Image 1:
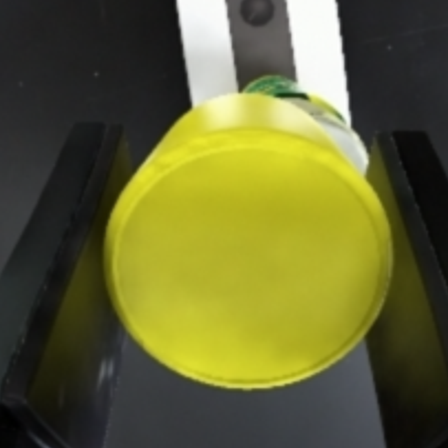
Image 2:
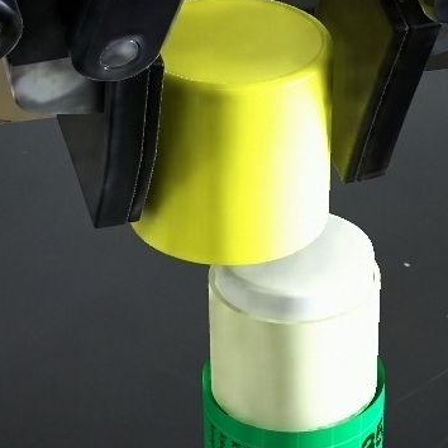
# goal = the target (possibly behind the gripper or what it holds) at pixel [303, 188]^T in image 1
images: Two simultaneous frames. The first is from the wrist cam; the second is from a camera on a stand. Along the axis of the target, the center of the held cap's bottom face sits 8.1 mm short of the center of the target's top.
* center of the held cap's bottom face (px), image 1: (246, 189)
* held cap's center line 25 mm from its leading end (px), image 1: (248, 262)
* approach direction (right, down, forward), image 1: [-0.02, -0.23, 0.97]
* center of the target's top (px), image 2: (294, 248)
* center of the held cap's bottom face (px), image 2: (228, 209)
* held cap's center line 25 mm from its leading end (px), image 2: (229, 62)
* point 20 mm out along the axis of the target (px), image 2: (295, 135)
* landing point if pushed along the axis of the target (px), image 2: (229, 254)
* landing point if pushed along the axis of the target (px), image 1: (246, 176)
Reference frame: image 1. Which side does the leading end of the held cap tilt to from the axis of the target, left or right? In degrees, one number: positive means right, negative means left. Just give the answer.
0
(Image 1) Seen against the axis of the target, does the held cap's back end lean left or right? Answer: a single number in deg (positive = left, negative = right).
0
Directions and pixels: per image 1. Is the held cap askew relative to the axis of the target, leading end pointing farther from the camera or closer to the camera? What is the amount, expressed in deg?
closer, 2°
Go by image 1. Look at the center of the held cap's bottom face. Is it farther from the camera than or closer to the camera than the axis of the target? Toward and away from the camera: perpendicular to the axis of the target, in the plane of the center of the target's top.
closer
